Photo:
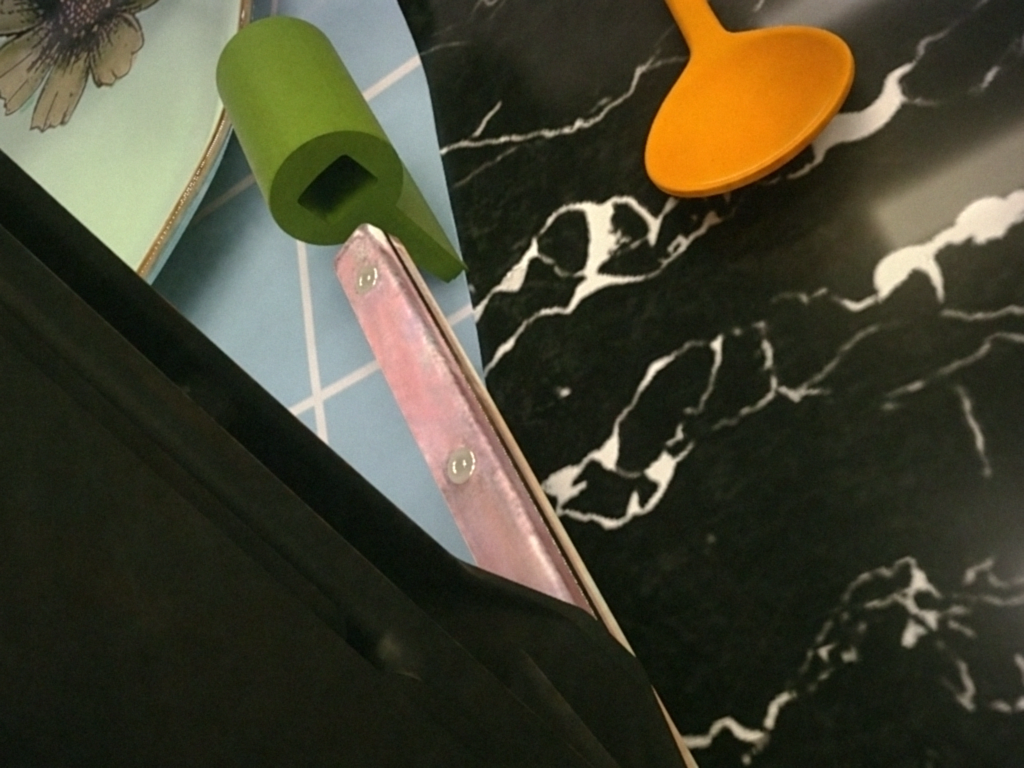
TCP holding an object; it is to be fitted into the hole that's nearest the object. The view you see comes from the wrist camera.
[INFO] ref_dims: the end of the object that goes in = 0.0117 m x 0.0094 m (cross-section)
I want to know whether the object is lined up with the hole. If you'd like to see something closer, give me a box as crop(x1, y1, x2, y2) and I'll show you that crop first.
crop(160, 60, 460, 360)
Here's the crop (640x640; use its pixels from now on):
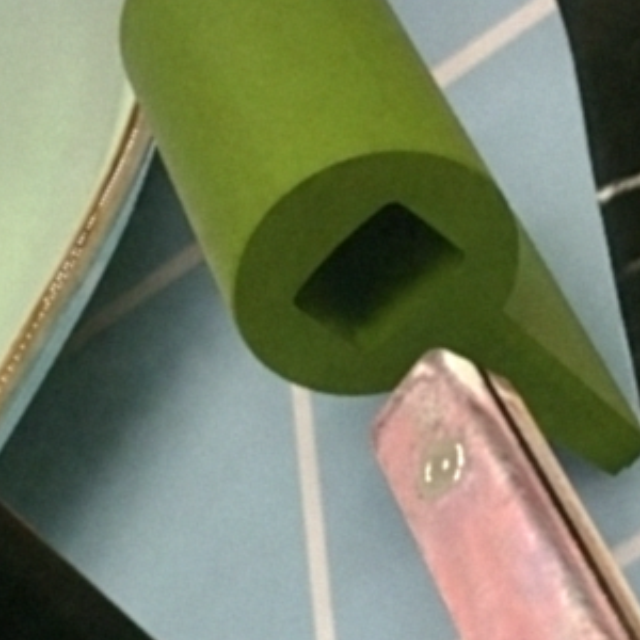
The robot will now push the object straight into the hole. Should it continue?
No. Roll the object 9° clockwise, as seen from its rear end. Then guide it straight in.
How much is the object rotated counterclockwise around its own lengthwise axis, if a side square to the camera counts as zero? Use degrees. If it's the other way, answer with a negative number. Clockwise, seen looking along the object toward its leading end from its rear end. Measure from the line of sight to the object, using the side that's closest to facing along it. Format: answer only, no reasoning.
+31
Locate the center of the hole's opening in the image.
(379, 278)
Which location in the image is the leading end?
(433, 397)
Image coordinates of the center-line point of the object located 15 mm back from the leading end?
(489, 504)
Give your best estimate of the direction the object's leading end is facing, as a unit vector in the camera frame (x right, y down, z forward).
[-0.40, -0.68, 0.61]
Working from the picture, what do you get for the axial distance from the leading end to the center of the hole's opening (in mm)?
18.2
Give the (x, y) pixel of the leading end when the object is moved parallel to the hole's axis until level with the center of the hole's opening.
(372, 279)
